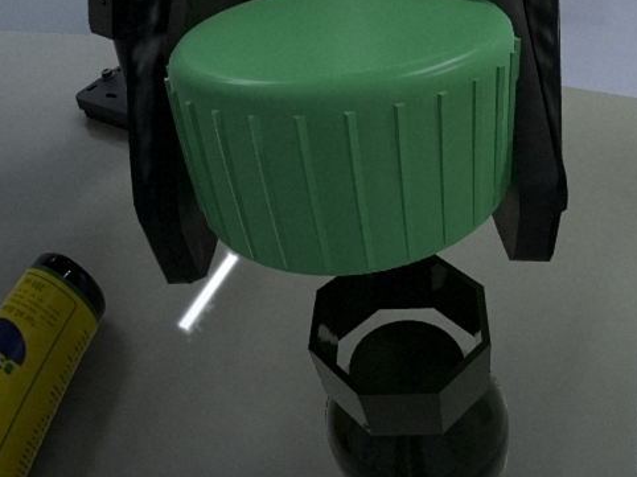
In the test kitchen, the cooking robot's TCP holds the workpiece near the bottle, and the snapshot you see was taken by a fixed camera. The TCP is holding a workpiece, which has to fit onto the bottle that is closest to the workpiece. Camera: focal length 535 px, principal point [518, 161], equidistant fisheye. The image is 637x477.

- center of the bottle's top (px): [398, 317]
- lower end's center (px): [353, 168]
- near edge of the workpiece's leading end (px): [365, 278]
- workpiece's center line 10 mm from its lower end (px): [344, 89]
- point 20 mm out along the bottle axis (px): [385, 228]
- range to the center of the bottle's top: 8.9 cm
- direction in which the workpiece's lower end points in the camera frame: [-0.05, 0.85, 0.53]
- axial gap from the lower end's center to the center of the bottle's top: 33.3 mm
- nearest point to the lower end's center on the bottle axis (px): [376, 149]
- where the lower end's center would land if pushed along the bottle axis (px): [383, 336]
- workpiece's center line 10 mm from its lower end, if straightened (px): [344, 92]

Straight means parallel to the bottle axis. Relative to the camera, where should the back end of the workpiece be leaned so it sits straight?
Toward the camera

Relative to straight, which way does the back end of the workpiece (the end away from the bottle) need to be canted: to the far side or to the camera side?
Camera side

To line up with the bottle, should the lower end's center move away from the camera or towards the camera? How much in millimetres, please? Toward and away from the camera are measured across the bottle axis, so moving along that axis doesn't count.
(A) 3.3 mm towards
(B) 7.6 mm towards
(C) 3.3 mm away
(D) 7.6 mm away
C

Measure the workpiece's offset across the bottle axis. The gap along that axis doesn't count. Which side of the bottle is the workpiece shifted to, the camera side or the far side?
The camera side, 3.3 mm.
